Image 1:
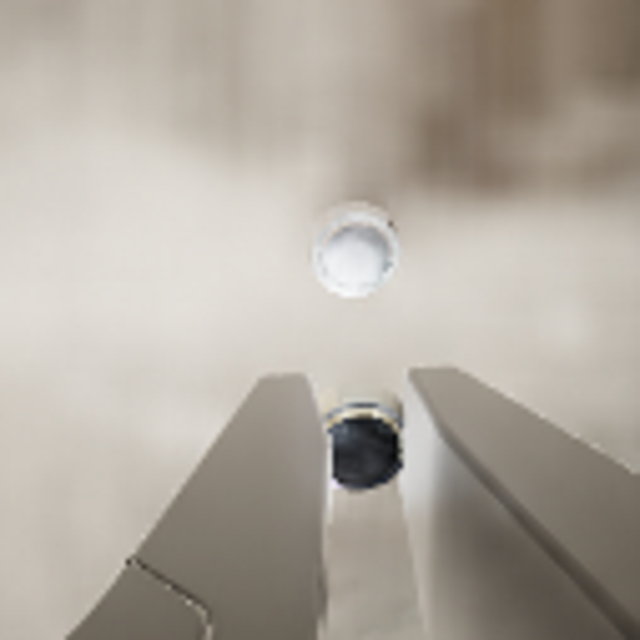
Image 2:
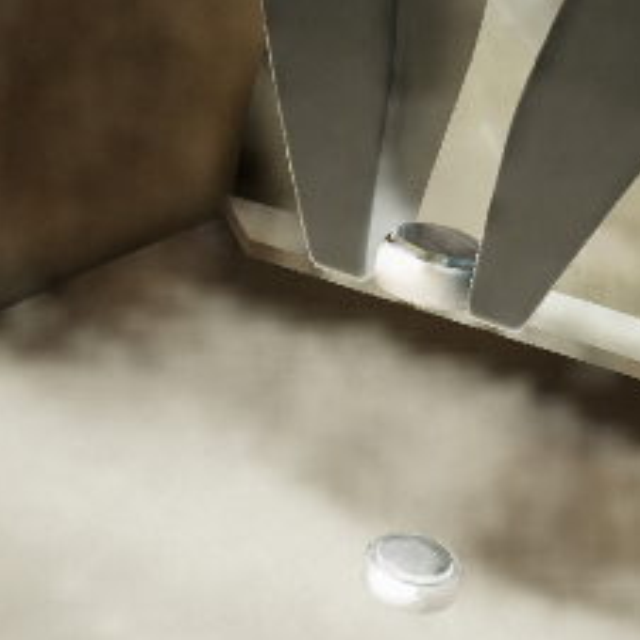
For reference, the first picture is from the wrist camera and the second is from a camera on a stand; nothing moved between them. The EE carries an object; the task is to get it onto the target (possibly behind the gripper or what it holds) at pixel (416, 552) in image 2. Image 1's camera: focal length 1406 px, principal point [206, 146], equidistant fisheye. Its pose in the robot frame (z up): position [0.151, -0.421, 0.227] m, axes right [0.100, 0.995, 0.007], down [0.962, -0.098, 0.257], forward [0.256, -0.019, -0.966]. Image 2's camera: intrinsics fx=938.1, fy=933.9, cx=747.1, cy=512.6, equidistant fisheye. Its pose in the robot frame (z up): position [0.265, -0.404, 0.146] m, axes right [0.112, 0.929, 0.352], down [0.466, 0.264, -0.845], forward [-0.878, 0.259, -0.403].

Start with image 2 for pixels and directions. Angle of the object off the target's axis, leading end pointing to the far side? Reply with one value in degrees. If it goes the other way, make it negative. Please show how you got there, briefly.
If it were straight, the object would be seen about 74° from end-on
It's seen about 69° from end-on
Its tail end leans 74 - 69 = 5° to the near side, so its leading end points to the far side
So: 5

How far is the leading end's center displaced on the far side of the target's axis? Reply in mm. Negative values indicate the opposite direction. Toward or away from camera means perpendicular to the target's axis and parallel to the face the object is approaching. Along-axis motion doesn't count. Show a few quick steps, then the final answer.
Image 2: leading end at [430, 285], target at [416, 552]
Image 1: leading end at [354, 427], target at [357, 256]
Let g be the gap along the axis, d the offset away from image 2's camera, and s the offset to the right in image 2
s ≈ -3.8 mm
In image 2 it looks 18.0 mm out along the axis: 0.85 g + 0.53 d + 0.01 s = 18.0
In image 1 it looks 12.8 mm out along the axis: 0.35 g - 0.93 d + 0.11 s = 12.8
Solving: g = 24.4 mm, d = -5.0 mm
So: -5.0

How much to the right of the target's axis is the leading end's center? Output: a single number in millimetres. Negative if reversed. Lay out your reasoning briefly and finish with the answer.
Leading end at [430, 285], target at [416, 552]
Gap along the axis ≈ 24.6 mm
Pushed straight on, it lands at [365, 575]
Its miss has a component of 44.9 px left
Scale that way ≈ 11.87 px/mm
Offset = 44.9 / 11.87 = 3.8 mm
So: -3.8

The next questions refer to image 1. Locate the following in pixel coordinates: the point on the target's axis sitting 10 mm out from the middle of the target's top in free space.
[369, 294]

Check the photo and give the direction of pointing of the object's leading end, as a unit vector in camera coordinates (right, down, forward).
[-0.03, -0.33, 0.94]

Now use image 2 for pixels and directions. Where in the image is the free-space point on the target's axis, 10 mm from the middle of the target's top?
[440, 449]

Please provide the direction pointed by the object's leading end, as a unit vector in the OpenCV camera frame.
[-0.38, 0.80, 0.46]

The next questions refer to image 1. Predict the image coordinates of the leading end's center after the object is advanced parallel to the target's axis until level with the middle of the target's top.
[327, 313]

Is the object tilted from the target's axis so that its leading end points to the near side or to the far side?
Near side

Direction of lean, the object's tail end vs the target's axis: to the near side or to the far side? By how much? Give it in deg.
4 deg to the far side
